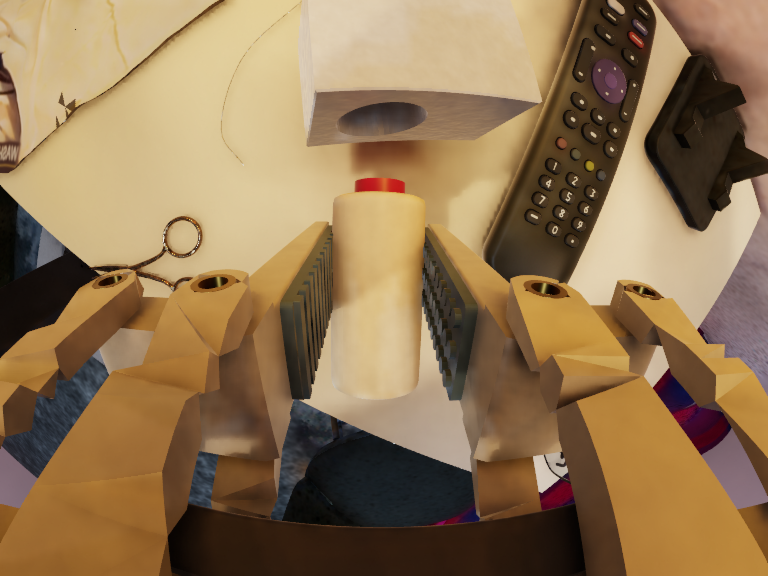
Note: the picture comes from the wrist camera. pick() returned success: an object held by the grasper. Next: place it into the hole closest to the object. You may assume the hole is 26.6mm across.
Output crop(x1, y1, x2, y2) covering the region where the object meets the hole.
crop(190, 0, 630, 440)
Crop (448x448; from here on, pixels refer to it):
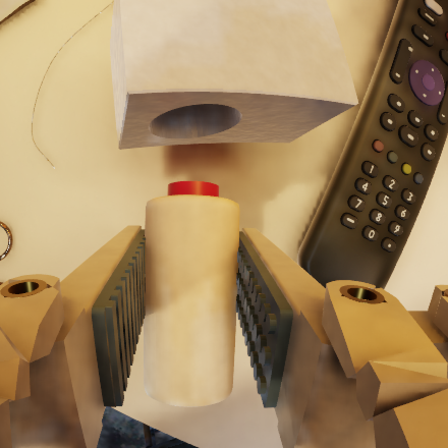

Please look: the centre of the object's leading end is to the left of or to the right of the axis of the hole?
left

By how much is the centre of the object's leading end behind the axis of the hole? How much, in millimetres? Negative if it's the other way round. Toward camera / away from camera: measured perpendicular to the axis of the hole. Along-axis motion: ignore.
-1.8

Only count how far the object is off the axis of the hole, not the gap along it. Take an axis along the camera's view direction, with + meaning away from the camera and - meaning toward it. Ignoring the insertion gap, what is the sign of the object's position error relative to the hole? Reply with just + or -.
-

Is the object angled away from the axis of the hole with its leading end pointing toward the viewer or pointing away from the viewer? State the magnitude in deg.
away, 1 deg

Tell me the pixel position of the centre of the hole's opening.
[195, 123]

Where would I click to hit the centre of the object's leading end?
[193, 186]

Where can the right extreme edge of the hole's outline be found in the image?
[241, 118]

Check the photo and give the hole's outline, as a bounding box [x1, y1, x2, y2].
[148, 103, 241, 138]

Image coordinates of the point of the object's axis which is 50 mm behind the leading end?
[188, 367]

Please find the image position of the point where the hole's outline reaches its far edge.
[196, 137]

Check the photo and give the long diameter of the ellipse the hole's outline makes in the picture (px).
94 px

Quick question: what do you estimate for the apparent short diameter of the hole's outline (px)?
33 px

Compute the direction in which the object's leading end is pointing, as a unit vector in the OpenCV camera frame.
[0.03, -0.99, -0.10]

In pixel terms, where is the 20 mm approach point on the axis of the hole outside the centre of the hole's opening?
[205, 189]

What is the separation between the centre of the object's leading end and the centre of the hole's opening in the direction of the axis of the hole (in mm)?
18.9 mm

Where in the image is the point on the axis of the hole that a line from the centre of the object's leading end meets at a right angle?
[204, 186]

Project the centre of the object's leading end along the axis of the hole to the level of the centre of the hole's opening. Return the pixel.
[184, 122]

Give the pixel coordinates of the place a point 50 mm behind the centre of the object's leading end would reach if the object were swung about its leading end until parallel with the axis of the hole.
[217, 364]

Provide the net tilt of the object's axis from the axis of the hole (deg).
9 deg
